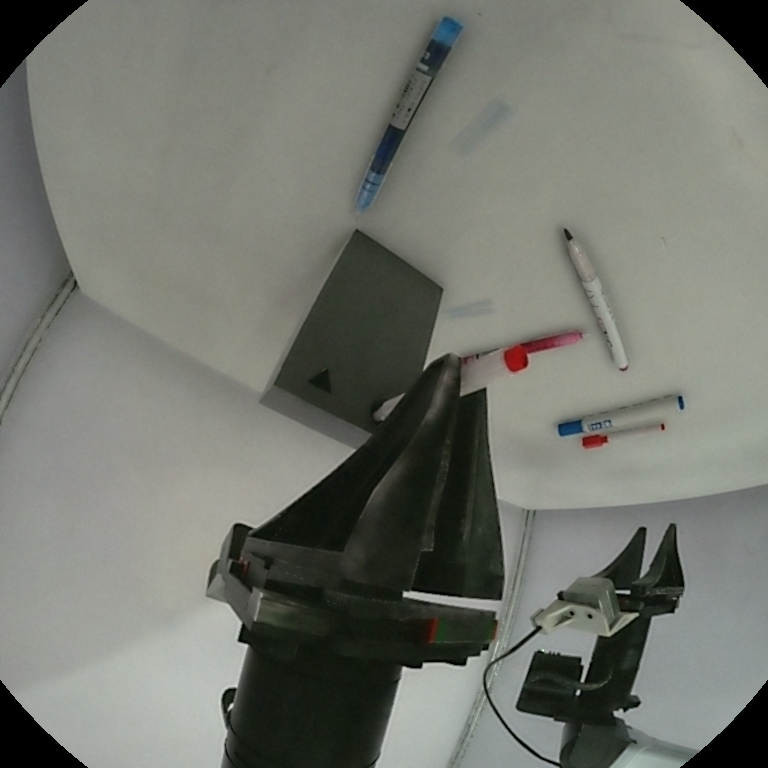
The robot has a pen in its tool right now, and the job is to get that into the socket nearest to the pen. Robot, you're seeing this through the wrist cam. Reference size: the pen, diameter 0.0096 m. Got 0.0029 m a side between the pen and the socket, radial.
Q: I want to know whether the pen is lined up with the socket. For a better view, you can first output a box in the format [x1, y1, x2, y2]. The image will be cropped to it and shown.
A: [330, 370, 430, 470]
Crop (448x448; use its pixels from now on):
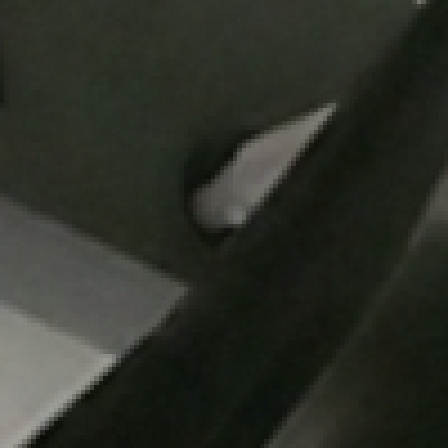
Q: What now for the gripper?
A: Swing the pen's rear end 3° to the near side, pivoting on its leading end. Shift the pen 5.9 mm to the far side. Then slide it straight in.
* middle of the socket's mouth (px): (241, 193)
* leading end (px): (204, 210)
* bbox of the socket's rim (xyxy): [180, 126, 300, 262]
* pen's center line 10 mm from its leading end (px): (256, 189)
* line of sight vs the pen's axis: 35°
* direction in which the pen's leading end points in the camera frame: [-0.55, 0.29, 0.78]
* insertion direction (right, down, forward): [-0.51, 0.26, 0.82]
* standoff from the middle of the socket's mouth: 1.0 mm
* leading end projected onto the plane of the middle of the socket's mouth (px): (200, 212)
